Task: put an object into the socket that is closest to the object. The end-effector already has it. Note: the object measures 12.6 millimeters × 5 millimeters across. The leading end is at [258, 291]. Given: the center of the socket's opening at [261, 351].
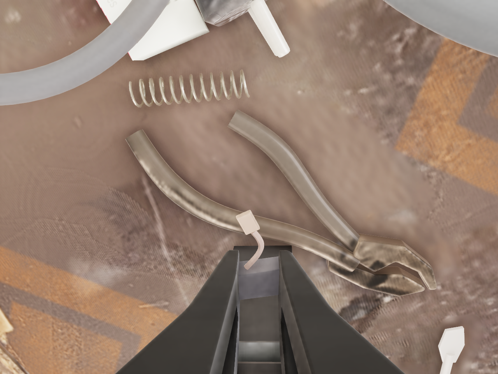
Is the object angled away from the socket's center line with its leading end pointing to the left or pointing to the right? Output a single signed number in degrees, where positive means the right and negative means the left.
0
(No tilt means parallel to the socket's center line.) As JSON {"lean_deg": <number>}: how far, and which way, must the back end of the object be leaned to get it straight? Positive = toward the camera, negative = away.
{"lean_deg": -17}
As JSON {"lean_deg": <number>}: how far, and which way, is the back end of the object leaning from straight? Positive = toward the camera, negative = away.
{"lean_deg": 17}
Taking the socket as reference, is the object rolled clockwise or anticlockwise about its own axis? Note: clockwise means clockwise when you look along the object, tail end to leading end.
Anticlockwise
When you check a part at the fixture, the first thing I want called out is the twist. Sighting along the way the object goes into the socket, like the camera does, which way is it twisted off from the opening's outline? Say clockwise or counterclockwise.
counterclockwise
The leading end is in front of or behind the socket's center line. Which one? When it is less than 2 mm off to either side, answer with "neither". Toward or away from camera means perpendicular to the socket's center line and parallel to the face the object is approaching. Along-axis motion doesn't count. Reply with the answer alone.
neither
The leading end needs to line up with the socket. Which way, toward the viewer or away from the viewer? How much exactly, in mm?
Away, 0.3 mm
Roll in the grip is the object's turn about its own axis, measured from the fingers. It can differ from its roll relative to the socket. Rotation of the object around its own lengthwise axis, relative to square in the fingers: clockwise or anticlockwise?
Anticlockwise
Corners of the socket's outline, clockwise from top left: [236, 342], [287, 342], [288, 361], [234, 361]
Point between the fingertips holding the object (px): [258, 267]
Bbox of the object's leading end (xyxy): [236, 281, 282, 301]
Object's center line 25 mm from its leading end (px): [255, 222]
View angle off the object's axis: 41°
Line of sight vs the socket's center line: 50°
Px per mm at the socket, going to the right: 3.4
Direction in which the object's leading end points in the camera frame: [0.04, 0.81, 0.58]
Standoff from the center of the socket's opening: 21.0 mm
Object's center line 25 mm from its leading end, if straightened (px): [256, 207]
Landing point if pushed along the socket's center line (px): [260, 352]
